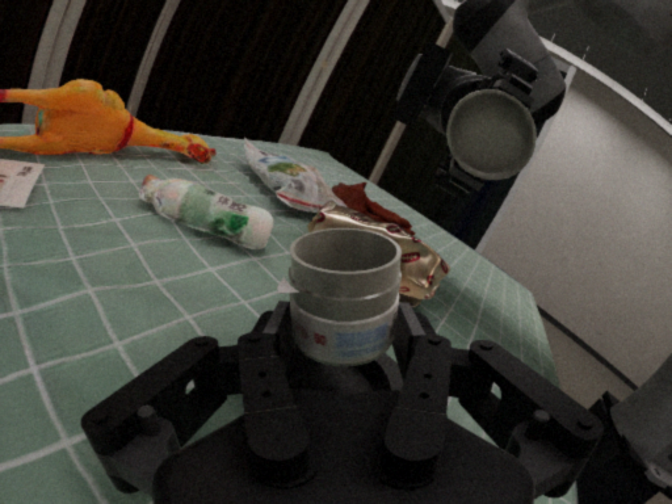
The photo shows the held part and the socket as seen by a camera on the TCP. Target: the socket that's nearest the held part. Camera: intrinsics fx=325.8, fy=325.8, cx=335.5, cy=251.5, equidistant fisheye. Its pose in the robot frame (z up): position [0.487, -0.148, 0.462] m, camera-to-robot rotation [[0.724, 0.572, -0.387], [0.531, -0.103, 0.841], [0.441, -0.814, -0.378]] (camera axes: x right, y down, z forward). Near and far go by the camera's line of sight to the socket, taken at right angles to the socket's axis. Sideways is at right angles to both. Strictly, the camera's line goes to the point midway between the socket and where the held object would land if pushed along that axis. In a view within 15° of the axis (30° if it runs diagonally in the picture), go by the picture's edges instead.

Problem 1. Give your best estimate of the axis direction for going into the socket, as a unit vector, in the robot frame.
[0.00, 0.00, -1.00]
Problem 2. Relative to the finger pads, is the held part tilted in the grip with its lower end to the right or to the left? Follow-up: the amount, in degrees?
0°
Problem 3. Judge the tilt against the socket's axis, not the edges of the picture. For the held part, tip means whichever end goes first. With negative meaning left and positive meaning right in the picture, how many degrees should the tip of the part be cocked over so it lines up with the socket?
-23°
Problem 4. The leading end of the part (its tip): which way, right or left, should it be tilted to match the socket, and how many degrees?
Left, 23°
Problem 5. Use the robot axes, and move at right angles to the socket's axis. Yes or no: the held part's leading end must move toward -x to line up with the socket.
No
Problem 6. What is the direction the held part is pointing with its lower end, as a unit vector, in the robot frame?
[0.35, 0.25, -0.90]
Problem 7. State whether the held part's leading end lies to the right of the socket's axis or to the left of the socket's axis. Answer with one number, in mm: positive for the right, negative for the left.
-14.2
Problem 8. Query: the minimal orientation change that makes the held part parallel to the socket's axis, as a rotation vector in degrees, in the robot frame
[-15, 21, 0]
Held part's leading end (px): (343, 335)
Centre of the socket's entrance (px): (349, 374)
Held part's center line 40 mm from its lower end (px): (345, 260)
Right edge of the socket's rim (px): (389, 400)
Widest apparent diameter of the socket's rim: 96 px
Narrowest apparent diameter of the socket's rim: 61 px
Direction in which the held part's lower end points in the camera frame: [-0.01, 0.91, 0.41]
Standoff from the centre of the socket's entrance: 21.8 mm
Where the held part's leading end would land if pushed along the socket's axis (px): (324, 363)
